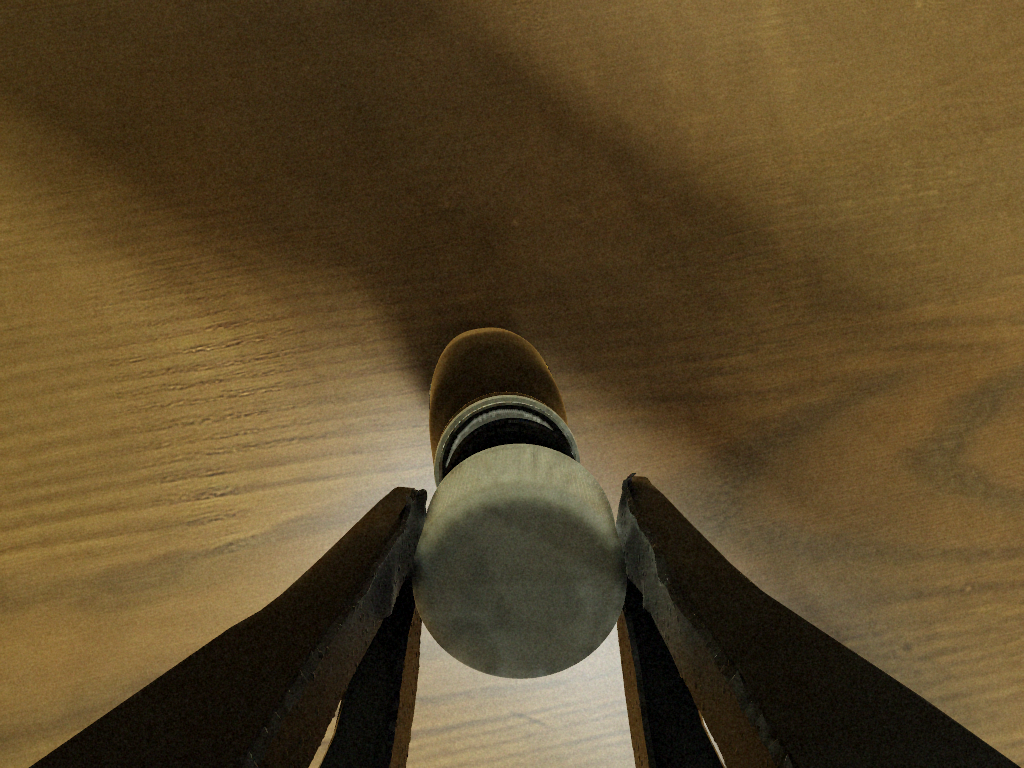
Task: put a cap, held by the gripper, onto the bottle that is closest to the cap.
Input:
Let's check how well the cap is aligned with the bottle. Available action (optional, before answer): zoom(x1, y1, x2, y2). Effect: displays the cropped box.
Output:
zoom(320, 280, 700, 660)
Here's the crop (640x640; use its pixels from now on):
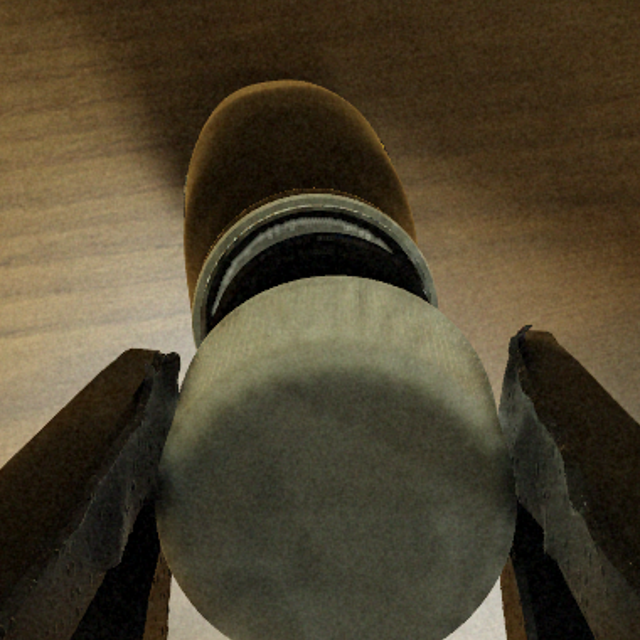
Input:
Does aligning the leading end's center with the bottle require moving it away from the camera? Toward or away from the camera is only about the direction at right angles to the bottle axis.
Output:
No
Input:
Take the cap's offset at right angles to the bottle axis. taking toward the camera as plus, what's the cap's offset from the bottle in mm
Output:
-3.6 mm
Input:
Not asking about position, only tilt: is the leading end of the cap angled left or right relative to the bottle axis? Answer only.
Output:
Right
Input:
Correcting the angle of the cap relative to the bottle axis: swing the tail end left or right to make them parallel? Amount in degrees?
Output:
6° right
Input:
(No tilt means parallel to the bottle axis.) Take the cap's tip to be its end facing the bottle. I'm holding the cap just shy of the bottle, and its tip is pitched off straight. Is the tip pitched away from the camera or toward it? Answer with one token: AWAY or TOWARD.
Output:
TOWARD
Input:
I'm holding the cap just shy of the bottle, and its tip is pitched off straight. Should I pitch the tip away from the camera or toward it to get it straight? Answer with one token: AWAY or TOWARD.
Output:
AWAY
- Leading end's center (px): x=336, y=427
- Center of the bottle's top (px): x=324, y=345
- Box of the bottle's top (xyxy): [209, 233, 437, 456]
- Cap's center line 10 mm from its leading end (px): x=335, y=481
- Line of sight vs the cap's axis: 26°
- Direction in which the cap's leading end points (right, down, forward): [0.01, -0.21, 0.98]
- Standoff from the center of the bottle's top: 14.6 mm
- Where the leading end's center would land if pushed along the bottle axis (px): x=324, y=379
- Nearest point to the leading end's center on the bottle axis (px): x=336, y=388
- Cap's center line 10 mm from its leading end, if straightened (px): x=346, y=469
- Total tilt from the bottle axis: 8°
